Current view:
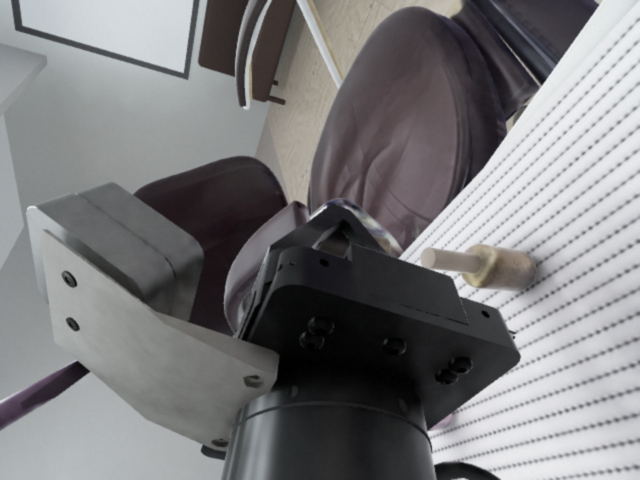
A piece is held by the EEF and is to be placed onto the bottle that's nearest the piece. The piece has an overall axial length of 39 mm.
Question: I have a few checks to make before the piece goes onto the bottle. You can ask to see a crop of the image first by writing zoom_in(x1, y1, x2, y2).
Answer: zoom_in(260, 150, 450, 340)
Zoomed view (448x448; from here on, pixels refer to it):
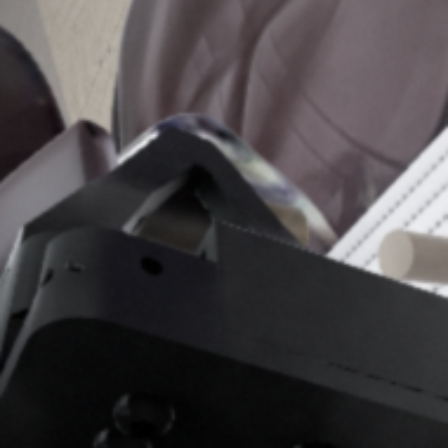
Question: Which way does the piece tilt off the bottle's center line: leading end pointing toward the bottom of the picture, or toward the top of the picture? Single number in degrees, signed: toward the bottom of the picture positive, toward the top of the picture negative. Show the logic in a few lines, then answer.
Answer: Leading end at (291, 242)
30 mm back along its center line: (170, 215)
If it were straight, that would be at (173, 227)
The difference has a component of 11.7 px toward the top of the picture
At about 4.7 px/mm, that's 11.7 / 4.7 = 2.5 mm
Its back end leans asin(2.5 / 30) = 5° that way, so its leading end points toward the bottom of the picture
Answer: +5
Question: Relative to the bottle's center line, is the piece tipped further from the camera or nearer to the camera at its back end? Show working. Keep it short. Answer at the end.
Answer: Leading end at (291, 242)
30 mm back along its center line: (170, 215)
If it were straight, that would be at (173, 227)
The difference has a component of 5.5 px further from the camera
At about 2.08 px/mm, that's 5.5 / 2.08 = 2.6 mm
Its back end leans asin(2.6 / 30) = 5° that way, so its leading end points nearer to the camera
Answer: Further
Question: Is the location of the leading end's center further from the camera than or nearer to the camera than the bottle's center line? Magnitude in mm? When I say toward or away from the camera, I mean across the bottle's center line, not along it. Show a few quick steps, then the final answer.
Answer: Leading end at (291, 242), bottle at (395, 254)
Gap along the axis ≈ 25.7 mm
Pushed straight on, it lands at (381, 253)
Its miss has a component of 14.0 px further from the camera
Scale that way ≈ 2.89 px/mm
Offset = 14.0 / 2.89 = 4.8 mm
Answer: Further, 4.8 mm
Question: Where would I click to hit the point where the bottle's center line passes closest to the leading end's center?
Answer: (304, 242)
